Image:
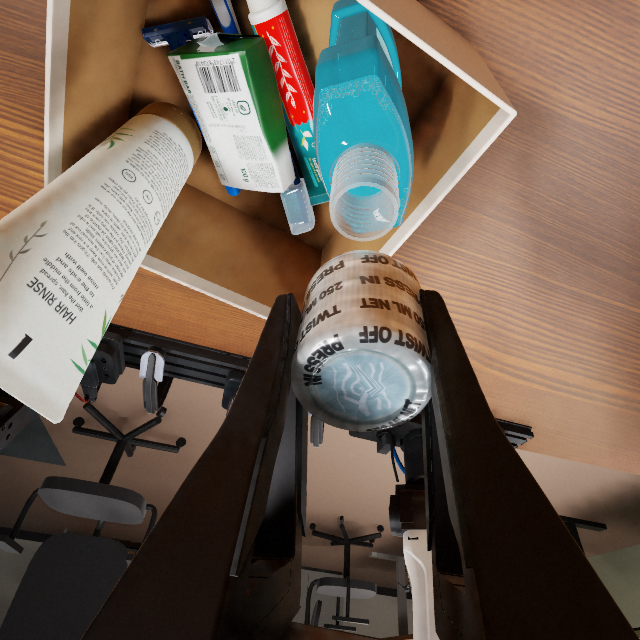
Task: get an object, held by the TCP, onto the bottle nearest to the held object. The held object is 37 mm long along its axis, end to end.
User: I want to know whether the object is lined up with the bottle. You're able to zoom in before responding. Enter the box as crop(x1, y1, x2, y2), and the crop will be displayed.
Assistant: crop(190, 120, 560, 490)
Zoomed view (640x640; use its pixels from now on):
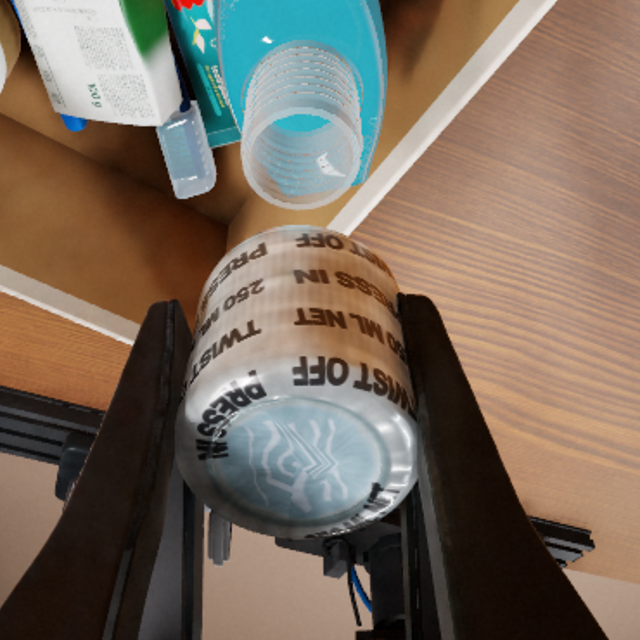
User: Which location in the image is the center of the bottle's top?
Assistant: [300, 161]
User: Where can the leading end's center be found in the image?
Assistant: [299, 305]
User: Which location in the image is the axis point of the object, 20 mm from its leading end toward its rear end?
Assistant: [297, 381]
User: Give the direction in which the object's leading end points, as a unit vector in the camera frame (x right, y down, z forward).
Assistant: [0.10, -0.59, 0.80]
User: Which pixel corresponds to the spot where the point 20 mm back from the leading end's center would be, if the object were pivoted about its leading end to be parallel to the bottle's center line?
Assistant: [297, 400]
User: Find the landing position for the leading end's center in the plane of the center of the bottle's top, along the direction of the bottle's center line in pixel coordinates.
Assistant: [301, 175]
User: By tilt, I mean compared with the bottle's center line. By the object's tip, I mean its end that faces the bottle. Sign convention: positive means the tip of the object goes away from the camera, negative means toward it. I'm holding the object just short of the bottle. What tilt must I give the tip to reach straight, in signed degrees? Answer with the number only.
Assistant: -11.4
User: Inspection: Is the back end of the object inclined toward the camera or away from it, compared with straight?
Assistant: The back end is inclined 11.4° toward the camera.
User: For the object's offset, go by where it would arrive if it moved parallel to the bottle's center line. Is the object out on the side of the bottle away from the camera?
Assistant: Yes
